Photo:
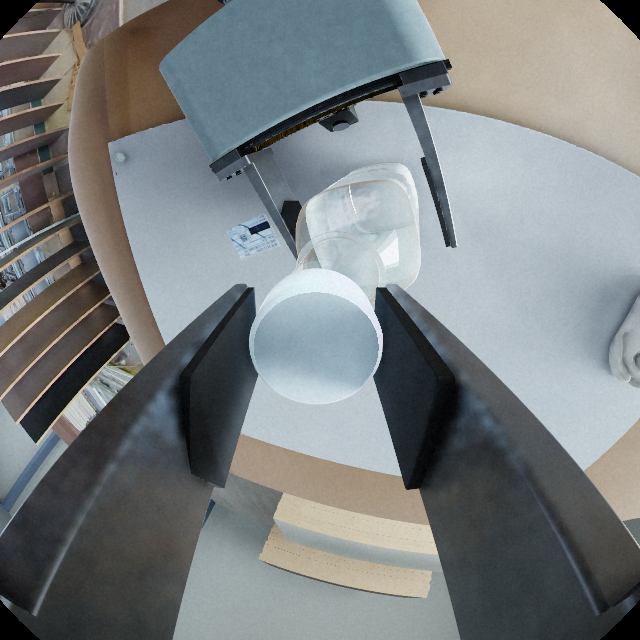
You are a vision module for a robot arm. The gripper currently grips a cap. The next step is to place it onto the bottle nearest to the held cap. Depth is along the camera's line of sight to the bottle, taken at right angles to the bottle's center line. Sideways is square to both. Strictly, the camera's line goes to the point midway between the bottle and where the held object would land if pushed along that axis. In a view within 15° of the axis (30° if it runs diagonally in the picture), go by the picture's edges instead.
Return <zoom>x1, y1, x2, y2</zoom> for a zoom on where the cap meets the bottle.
<zoom>210, 170, 420, 380</zoom>
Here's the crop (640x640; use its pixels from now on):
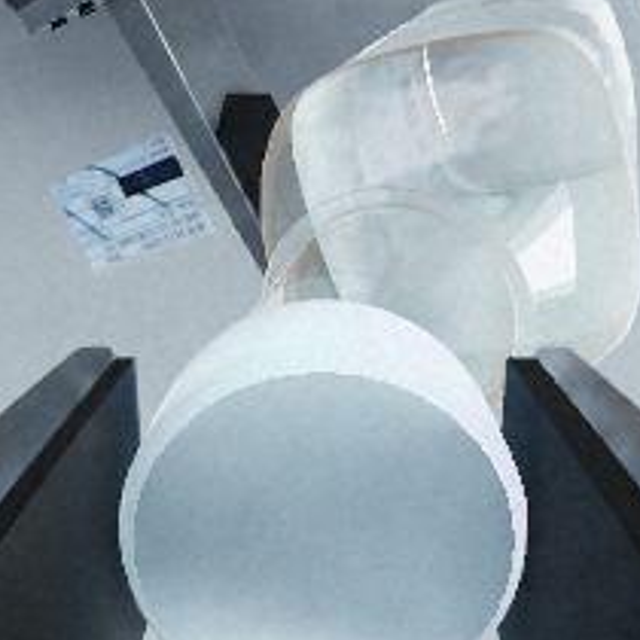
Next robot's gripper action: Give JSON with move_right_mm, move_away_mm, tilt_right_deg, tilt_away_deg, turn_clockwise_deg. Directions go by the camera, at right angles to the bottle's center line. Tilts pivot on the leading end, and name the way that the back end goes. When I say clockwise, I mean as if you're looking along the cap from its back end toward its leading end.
{"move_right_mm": -0.4, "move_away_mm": -0.1, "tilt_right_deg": -10, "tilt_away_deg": 21, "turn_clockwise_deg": 0}
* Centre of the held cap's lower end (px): [324, 467]
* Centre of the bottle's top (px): [357, 397]
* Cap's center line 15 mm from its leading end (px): [323, 529]
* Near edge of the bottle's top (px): [412, 291]
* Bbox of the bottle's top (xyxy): [233, 273, 491, 503]
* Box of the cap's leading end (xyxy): [155, 300, 494, 612]
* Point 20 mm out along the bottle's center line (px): [304, 499]
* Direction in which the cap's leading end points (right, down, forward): [0.00, -0.38, 0.93]
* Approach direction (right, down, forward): [0.30, -0.58, 0.76]
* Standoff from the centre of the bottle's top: 14.1 mm
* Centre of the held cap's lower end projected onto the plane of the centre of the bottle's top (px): [360, 399]
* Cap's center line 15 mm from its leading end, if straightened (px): [277, 558]
